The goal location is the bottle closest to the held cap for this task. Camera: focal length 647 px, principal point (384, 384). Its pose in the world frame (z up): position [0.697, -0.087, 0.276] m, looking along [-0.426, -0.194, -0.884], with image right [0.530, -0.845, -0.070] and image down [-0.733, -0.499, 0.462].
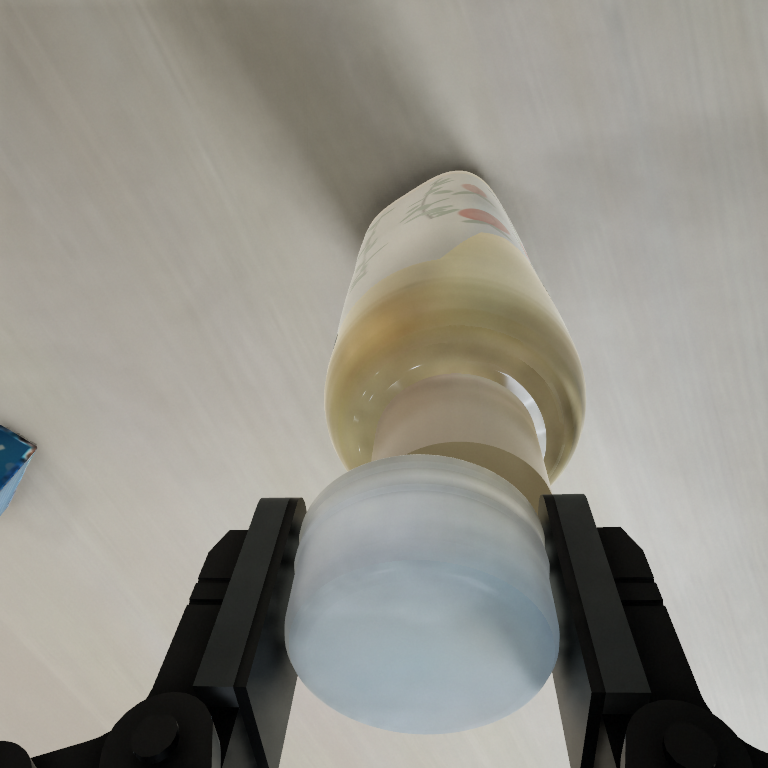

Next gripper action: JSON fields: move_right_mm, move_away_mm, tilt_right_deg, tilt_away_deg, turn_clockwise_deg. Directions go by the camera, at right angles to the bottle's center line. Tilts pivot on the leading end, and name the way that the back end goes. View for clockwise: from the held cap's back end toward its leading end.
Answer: {"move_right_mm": 6.6, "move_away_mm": 2.2, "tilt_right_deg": -1, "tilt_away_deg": -3, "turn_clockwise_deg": 0}
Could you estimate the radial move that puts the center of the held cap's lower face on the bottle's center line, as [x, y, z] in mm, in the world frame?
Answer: [2.0, -6.7, 0.0]
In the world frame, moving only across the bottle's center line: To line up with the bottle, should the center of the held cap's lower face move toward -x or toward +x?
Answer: +x
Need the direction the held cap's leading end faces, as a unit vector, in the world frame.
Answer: [0.03, 0.04, -1.00]
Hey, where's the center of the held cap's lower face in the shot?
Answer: (420, 551)
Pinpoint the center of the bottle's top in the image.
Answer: (458, 522)
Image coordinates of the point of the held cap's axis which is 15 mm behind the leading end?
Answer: (420, 625)
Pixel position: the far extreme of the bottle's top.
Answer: (458, 594)
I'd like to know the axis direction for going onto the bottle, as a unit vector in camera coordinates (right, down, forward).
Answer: [0.07, -0.46, 0.88]
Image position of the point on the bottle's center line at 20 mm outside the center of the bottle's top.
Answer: (462, 606)
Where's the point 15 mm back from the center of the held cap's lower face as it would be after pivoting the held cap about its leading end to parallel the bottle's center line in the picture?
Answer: (418, 621)
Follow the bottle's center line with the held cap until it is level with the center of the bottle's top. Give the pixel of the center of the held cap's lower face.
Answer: (422, 513)
